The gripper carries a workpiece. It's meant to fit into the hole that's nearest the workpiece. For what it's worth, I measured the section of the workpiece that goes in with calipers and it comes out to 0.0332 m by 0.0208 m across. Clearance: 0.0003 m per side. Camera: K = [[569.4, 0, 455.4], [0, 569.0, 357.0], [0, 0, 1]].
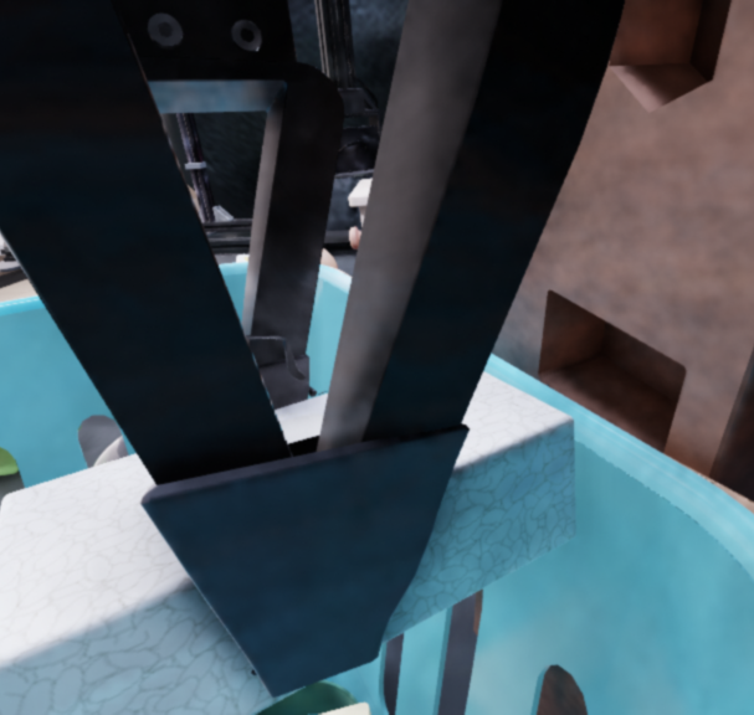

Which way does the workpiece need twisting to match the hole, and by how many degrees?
Clockwise, 12°

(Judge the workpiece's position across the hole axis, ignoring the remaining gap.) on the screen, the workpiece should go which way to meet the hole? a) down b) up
b

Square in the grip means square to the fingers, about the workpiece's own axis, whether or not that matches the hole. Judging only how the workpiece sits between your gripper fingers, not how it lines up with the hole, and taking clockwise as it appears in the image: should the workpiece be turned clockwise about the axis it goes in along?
No

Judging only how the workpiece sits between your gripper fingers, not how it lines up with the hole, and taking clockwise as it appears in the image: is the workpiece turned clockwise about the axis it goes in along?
Yes

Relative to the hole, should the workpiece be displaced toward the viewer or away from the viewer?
Away from the viewer

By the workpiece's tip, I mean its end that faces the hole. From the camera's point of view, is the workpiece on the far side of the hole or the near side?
The near side
